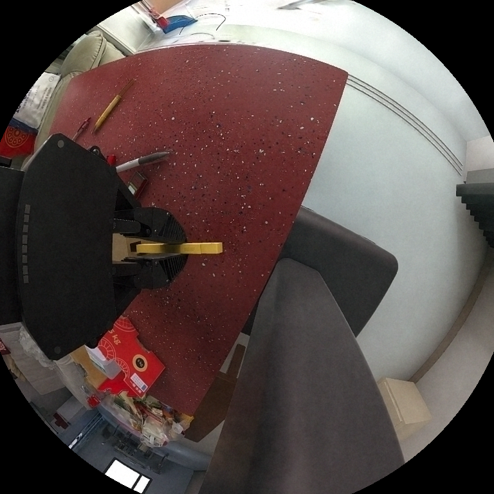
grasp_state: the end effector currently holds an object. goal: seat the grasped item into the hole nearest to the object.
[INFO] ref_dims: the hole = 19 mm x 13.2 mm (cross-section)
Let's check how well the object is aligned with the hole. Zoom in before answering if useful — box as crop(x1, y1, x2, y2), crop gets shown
crop(90, 190, 190, 290)
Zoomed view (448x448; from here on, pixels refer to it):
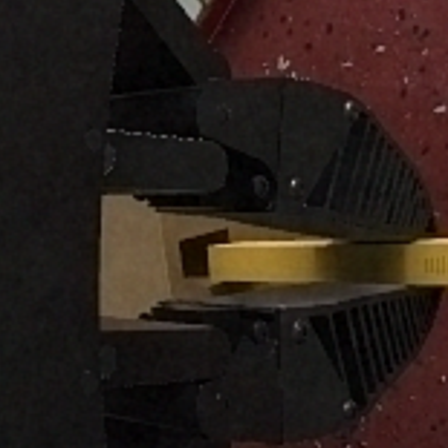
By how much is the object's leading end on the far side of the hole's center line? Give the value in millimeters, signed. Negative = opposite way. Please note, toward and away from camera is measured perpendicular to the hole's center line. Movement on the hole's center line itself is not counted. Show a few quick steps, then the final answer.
Leading end at [227, 260], hole at [207, 259]
Gap along the axis ≈ 1.4 mm
Pushed straight in, it lands at [223, 260]
Its miss has a component of 16.3 px further from the camera
Scale that way ≈ 2.59 px/mm
Offset = 16.3 / 2.59 = 6.3 mm
So: 6.3
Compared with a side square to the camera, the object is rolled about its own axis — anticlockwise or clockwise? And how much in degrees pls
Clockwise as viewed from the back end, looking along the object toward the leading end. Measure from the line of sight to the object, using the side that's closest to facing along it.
Anticlockwise, 6°
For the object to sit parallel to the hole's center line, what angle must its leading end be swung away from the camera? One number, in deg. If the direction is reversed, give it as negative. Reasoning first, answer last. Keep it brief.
If it were straight, the object would be seen about 47° from end-on
It's seen about 41° from end-on
Its back end leans 47 - 41 = 6° nearer to the camera, so its leading end points further from the camera
So: -6
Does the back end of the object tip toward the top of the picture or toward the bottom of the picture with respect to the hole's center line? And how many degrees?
Down, 1°
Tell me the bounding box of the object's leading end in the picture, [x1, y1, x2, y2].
[205, 241, 248, 280]
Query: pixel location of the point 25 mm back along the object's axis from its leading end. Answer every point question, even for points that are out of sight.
[293, 260]
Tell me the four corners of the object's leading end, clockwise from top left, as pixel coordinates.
[205, 247], [245, 241], [248, 273], [208, 280]
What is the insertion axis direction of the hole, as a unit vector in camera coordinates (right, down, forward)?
[-0.98, 0.02, 0.18]
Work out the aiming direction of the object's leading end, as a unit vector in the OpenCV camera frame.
[-0.96, 0.00, 0.28]
